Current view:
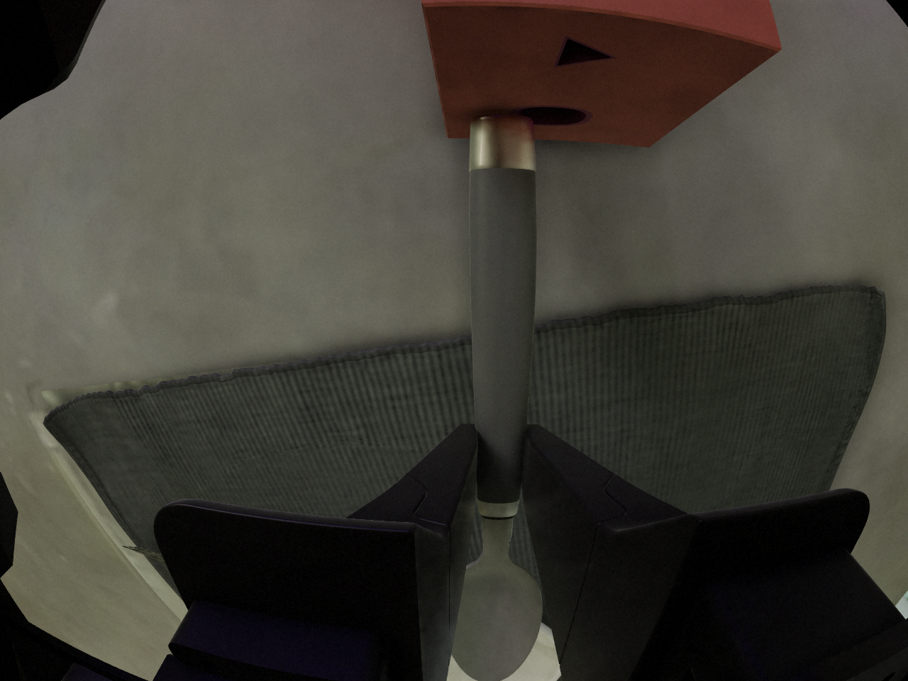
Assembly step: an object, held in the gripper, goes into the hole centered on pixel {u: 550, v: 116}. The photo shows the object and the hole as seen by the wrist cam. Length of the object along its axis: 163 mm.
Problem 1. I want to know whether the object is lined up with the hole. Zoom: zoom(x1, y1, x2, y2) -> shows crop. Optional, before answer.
zoom(340, 50, 620, 330)
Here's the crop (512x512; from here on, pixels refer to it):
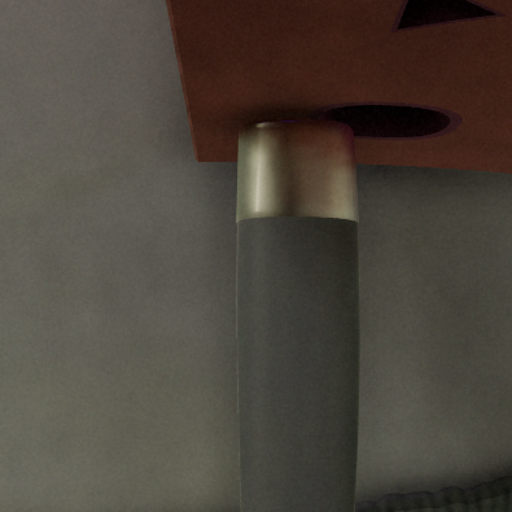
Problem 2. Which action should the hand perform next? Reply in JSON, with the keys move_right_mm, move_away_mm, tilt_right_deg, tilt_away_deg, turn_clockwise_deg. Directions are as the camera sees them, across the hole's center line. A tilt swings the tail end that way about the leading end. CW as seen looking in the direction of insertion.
{"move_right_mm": 10.9, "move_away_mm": 0.4, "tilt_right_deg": 0, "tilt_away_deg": -4, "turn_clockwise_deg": 0}
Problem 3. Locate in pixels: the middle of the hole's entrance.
(384,122)
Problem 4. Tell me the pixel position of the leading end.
(295,126)
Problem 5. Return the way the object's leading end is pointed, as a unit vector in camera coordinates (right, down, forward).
[-0.01, -0.98, -0.20]
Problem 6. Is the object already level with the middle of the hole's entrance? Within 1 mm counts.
yes
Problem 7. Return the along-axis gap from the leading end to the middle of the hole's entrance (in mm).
1 mm
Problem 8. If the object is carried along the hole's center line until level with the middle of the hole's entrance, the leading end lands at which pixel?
(295,121)
